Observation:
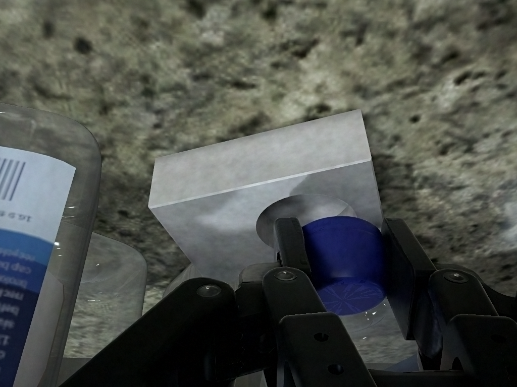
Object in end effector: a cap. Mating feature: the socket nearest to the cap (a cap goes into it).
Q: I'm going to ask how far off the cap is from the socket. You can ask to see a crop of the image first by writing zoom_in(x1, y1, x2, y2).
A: zoom_in(200, 97, 490, 387)
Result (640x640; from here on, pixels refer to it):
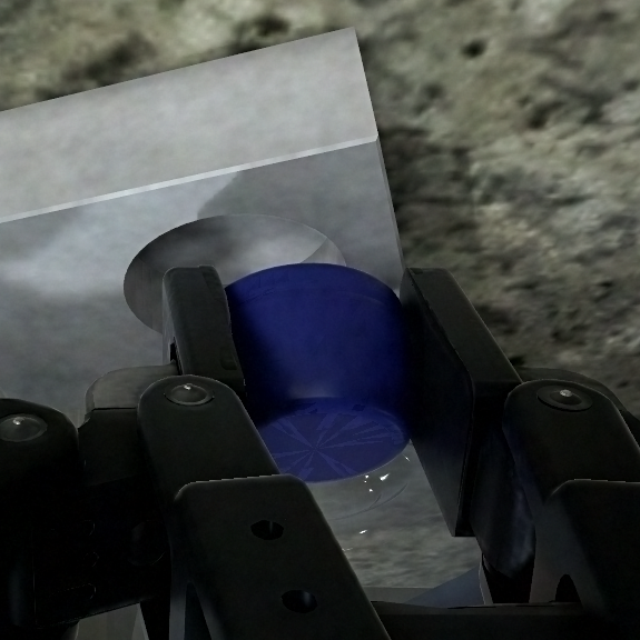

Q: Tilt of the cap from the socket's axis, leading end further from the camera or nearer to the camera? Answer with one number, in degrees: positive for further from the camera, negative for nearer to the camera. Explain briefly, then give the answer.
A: Leading end at (299,314)
20 mm back along its center line: (312,434)
If it were straight, that would be at (315,431)
The difference has a component of 3.0 px further from the camera
At about 3.42 px/mm, that's 3.0 / 3.42 = 0.9 mm
Its back end leans asin(0.9 / 20) = 3° that way, so its leading end points nearer to the camera
Answer: -3

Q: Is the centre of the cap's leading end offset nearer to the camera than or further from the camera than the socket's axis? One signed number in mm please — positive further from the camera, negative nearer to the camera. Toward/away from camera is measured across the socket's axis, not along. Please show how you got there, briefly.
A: Leading end at (299,314), socket at (234,285)
Gap along the axis ≈ 11.1 mm
Pushed straight in, it lands at (291,256)
Its miss has a component of 21.9 px nearer to the camera
Scale that way ≈ 3.7 px/mm
Offset = 21.9 / 3.7 = 5.9 mm
Answer: -5.9

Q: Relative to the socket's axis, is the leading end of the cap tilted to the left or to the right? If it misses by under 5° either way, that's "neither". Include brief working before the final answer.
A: Leading end at (299,314)
20 mm back along its center line: (312,434)
If it were straight, that would be at (315,431)
The difference has a component of 3.0 px to the left
At about 7.15 px/mm, that's 3.0 / 7.15 = 0.4 mm
Its back end leans asin(0.4 / 20) = 1° that way, so its leading end points to the right
Answer: neither
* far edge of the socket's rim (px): (244,345)
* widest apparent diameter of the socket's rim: 224 px
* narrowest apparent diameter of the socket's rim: 132 px
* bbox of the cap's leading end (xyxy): [200, 257, 400, 363]
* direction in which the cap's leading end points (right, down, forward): [0.00, -0.80, 0.61]
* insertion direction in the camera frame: [-0.02, -0.77, 0.64]
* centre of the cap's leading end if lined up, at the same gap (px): (240,342)
